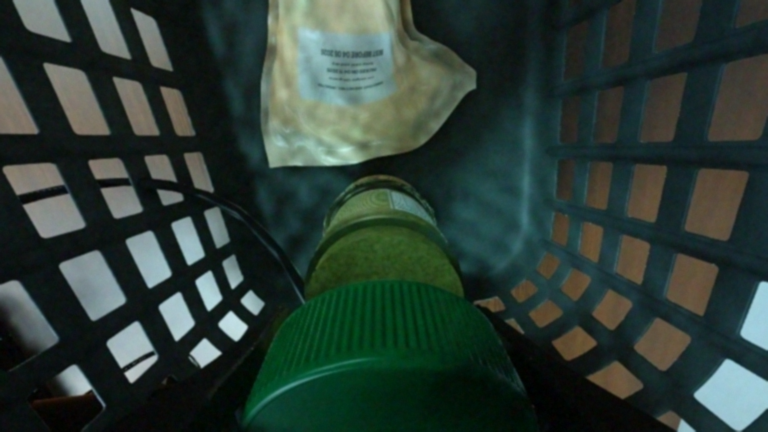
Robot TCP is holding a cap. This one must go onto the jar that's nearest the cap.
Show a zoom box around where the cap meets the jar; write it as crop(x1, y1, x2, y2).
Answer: crop(270, 112, 590, 432)
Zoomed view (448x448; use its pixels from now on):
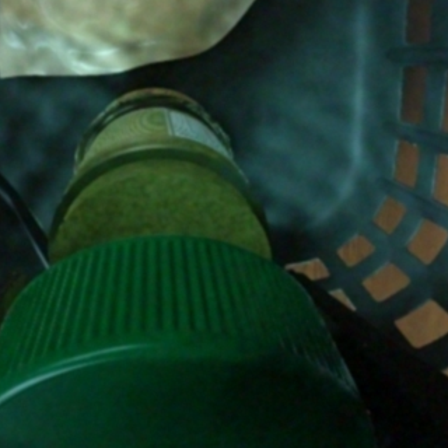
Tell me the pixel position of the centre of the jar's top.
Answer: (161, 278)
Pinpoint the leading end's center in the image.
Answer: (162, 362)
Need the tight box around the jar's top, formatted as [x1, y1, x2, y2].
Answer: [48, 174, 273, 363]
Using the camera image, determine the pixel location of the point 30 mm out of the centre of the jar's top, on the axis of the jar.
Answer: (164, 390)
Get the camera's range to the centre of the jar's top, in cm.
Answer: 9.6 cm
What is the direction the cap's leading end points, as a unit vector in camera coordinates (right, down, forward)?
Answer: [-0.02, -0.39, 0.92]
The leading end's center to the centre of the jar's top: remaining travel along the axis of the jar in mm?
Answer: 21 mm
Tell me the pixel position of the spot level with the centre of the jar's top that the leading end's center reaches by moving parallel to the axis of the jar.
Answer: (160, 292)
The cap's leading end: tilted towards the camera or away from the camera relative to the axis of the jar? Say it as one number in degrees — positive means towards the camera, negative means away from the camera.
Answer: 6
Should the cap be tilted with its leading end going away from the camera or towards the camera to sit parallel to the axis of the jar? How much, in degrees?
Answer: 6° away
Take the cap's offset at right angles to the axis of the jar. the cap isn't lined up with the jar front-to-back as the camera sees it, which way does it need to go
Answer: forward, toward the camera
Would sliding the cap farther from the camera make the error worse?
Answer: Yes
